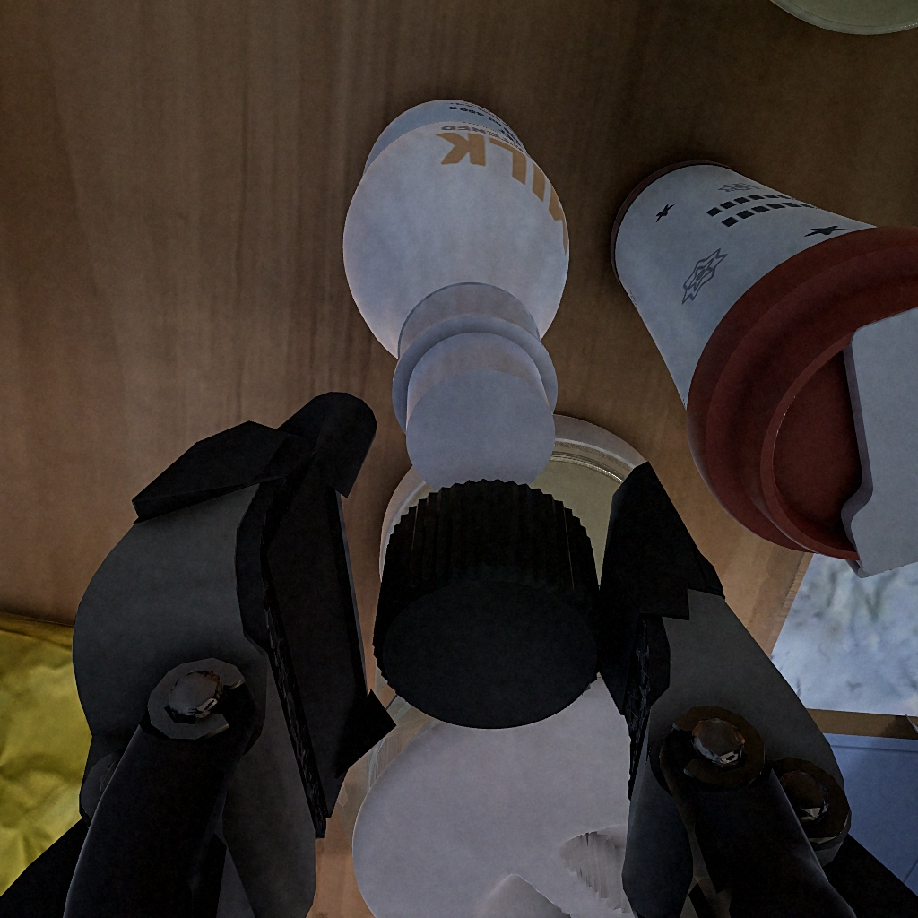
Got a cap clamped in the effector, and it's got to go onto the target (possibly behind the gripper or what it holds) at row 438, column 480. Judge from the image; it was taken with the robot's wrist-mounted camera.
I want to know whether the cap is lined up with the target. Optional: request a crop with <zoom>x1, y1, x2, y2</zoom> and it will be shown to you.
<zoom>300, 270, 740, 710</zoom>
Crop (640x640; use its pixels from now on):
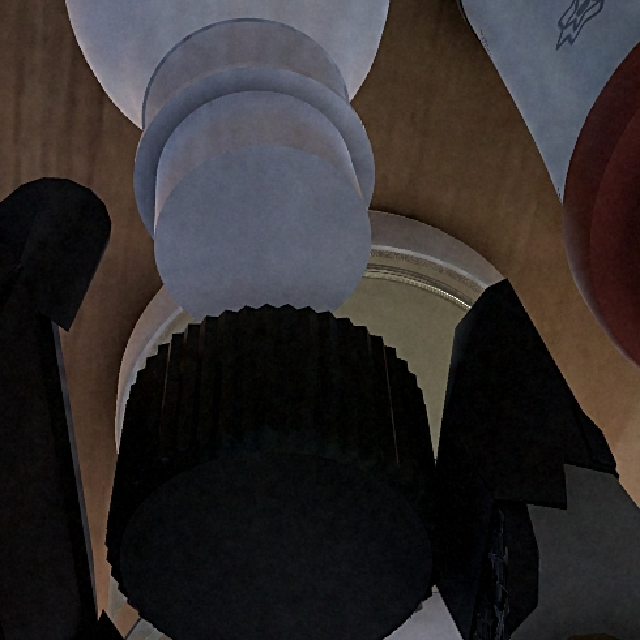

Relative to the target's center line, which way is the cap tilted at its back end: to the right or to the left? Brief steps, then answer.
Leading end at (275, 425)
10 mm back along its center line: (275, 493)
If it were straight, that would be at (282, 486)
The difference has a component of 8.1 px to the left
At about 10.27 px/mm, that's 8.1 / 10.27 = 0.8 mm
Its back end leans asin(0.8 / 10) = 5° that way, so its leading end points to the right
Final answer: Left

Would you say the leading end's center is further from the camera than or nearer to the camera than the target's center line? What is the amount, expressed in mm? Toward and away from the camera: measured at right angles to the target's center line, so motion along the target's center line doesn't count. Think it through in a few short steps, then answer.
Leading end at (275, 425), target at (262, 245)
Gap along the axis ≈ 25.2 mm
Pushed straight on, it lands at (260, 302)
Its miss has a component of 56.5 px further from the camera
Scale that way ≈ 7.17 px/mm
Offset = 56.5 / 7.17 = 7.9 mm
Final answer: 7.9 mm further

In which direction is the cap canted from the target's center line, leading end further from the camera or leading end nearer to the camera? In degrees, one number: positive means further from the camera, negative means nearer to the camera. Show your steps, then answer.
If it were straight, the cap would be seen about 37° from end-on
It's seen about 41° from end-on
Its back end leans 41 - 37 = 4° further from the camera, so its leading end points nearer to the camera
Final answer: -4

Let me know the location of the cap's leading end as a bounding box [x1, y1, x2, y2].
[126, 303, 426, 531]

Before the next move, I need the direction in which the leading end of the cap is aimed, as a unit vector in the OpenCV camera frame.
[0.03, -0.56, 0.83]

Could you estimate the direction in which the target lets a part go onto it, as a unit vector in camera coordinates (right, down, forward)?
[-0.04, -0.49, 0.87]

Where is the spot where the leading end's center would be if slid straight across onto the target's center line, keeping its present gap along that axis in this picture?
(278, 361)
